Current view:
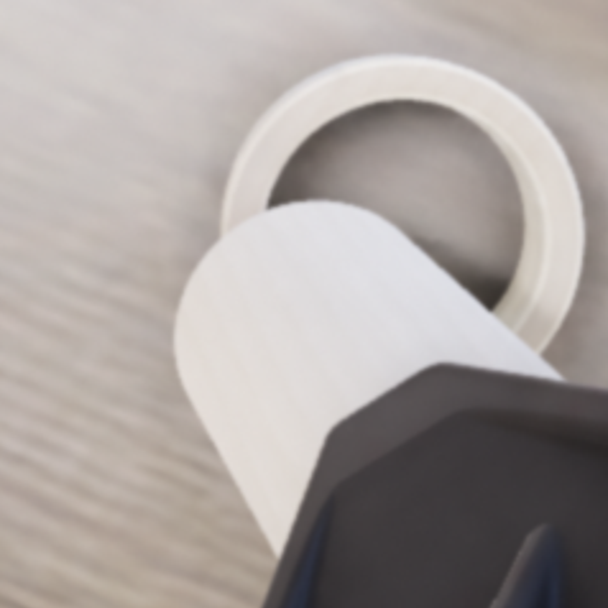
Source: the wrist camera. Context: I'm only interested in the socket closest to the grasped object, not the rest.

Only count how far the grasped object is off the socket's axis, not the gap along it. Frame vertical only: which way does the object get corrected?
Toward the top

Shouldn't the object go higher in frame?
Yes

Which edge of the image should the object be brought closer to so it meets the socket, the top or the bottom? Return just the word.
top

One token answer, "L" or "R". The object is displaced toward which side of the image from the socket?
L

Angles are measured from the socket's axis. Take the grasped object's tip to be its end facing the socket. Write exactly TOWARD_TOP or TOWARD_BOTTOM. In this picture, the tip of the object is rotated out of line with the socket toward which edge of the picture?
TOWARD_TOP

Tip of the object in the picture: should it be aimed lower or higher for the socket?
lower

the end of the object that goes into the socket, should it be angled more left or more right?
right

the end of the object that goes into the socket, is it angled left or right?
left
